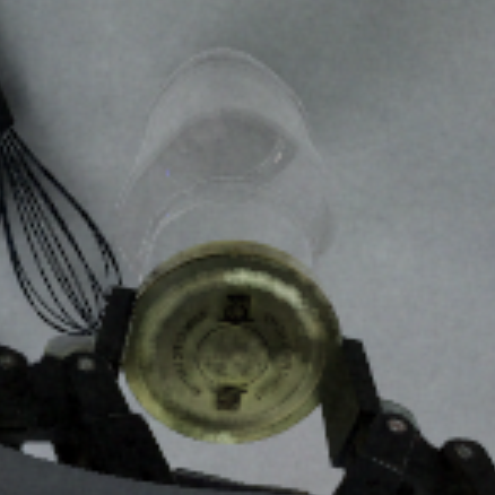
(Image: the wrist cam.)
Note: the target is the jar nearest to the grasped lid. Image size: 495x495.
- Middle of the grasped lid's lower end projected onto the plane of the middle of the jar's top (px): (229, 301)
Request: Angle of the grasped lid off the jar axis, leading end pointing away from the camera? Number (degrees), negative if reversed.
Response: +7
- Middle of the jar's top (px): (229, 279)
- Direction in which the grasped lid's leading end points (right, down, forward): [-0.01, -0.33, 0.94]
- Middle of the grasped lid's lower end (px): (230, 339)
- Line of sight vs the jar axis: 31°
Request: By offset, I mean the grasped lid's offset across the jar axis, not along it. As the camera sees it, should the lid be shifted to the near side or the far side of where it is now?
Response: the near side
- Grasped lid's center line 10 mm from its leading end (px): (231, 356)
